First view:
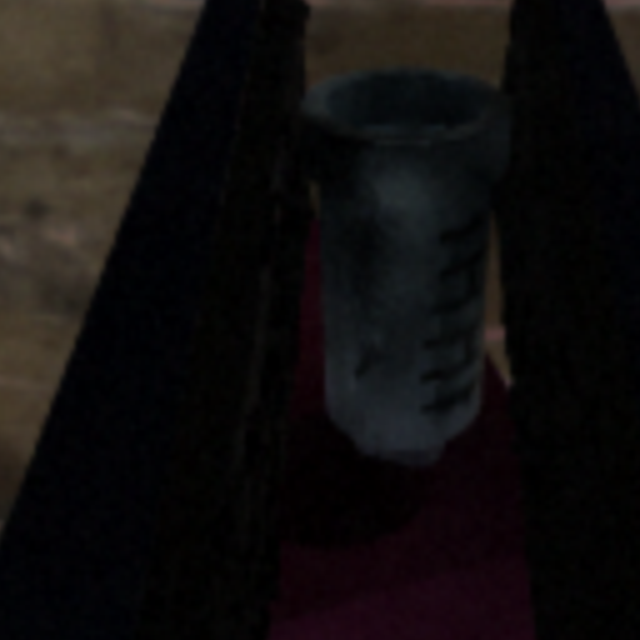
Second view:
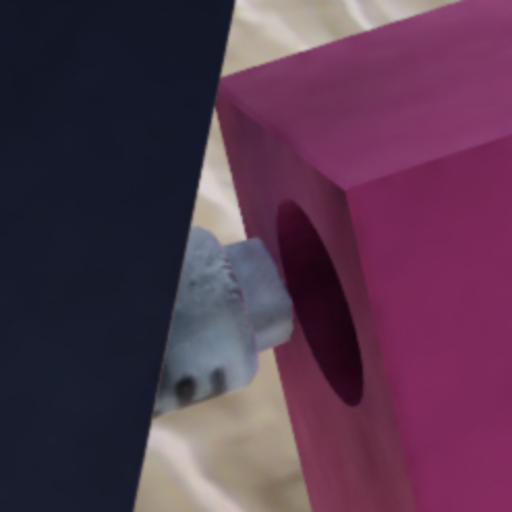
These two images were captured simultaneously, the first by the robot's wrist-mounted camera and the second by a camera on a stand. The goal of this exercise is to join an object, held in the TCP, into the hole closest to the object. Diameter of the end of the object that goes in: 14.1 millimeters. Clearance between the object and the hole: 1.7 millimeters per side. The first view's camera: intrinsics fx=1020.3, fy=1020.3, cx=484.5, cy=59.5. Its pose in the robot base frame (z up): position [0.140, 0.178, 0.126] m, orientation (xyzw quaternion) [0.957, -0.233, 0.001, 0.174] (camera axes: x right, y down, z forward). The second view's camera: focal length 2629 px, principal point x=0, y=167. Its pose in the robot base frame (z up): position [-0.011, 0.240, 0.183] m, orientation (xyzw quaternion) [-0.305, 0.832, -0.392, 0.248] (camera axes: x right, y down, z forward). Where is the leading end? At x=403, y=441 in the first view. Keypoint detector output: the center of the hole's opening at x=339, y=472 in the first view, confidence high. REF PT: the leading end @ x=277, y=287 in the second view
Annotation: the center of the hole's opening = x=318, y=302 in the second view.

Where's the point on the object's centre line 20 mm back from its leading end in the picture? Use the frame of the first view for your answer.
x=404, y=247
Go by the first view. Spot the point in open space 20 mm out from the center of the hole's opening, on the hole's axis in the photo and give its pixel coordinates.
x=333, y=277
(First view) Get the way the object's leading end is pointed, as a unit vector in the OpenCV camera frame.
[-0.03, 0.94, 0.33]
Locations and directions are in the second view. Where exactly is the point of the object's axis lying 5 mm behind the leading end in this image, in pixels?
x=220, y=306
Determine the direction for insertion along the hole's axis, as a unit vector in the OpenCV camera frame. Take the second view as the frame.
[0.94, -0.30, 0.14]
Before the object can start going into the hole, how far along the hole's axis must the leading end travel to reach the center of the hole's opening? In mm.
1 mm
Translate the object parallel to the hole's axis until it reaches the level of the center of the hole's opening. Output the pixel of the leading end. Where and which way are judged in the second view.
x=294, y=281
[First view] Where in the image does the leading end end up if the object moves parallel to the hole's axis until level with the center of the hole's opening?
x=403, y=454
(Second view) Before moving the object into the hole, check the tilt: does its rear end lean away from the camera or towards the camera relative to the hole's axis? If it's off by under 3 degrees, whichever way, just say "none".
none
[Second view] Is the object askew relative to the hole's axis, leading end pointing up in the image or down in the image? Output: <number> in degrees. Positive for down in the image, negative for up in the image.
0
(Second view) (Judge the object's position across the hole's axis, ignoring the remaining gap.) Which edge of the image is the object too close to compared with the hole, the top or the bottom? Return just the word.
top
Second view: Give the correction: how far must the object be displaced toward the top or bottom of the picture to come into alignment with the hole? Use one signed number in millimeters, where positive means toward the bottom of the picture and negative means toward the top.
+2 mm
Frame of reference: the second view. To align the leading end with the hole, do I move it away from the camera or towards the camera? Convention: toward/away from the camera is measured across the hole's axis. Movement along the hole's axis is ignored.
Towards
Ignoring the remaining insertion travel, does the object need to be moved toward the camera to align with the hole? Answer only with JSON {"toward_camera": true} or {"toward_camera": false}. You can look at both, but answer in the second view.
{"toward_camera": true}
